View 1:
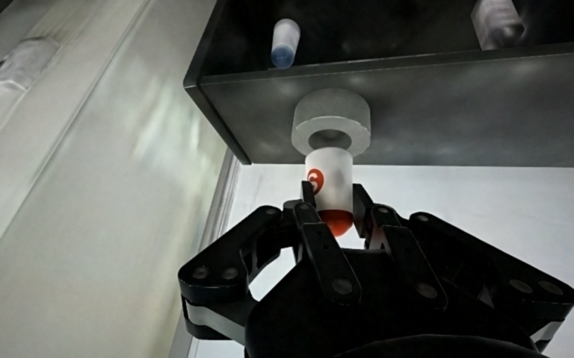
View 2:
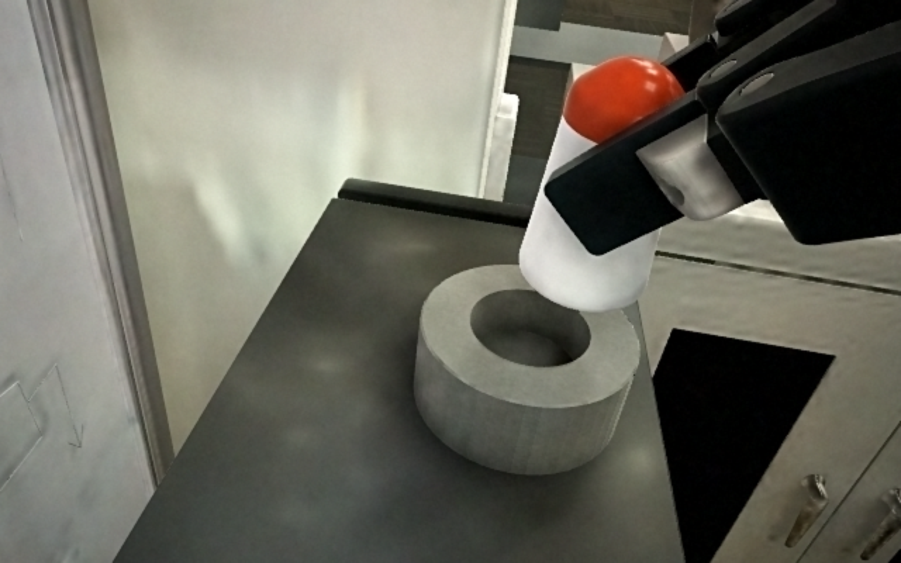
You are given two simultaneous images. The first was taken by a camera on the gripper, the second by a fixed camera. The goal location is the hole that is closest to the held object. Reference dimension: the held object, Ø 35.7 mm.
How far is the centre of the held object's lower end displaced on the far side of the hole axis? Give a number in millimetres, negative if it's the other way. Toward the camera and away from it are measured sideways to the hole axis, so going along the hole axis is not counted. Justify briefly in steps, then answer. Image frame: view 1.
View 1: leading end at x=328, y=158, hole at x=329, y=142
View 2: leading end at x=581, y=271, hole at x=530, y=325
Let g be the gap along the axis, d the offset away from view 1's camera, and s the offset to the right in view 1
s ≈ -0.2 mm
In view 1 it looks 12.4 mm out along the axis: 0.83 g + 0.56 d = 12.4
In view 2 it looks 10.5 mm across the axis (right is positive): -1.0 d + 0.03 s = 10.5
Solving: g = 22.0 mm, d = -10.5 mm
=> -10.5
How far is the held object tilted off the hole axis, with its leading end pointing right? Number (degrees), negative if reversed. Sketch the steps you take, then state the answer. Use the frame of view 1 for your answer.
Leading end at x=328, y=158
50 mm back along its center line: x=331, y=221
If it were straight, that would be at x=324, y=221
The difference has a component of 6.8 px right
At about 1.49 px/mm, that's 6.8 / 1.49 = 4.6 mm
Its back end leans asin(4.6 / 50) = 5° that way, so its leading end points left
=> -5
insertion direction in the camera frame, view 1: [0.12, -0.90, 0.41]
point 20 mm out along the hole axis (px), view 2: x=542, y=270
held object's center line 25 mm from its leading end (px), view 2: x=602, y=196
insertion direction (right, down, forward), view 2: [-0.10, 0.81, 0.57]
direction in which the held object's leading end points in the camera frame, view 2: [-0.09, 0.76, 0.65]
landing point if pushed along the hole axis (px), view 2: x=565, y=332
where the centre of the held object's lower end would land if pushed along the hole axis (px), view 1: x=329, y=135
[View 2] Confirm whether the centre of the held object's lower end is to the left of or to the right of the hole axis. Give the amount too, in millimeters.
right, 10.5 mm
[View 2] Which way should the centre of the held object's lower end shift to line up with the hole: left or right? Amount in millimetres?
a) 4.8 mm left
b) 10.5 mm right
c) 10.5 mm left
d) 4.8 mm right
c
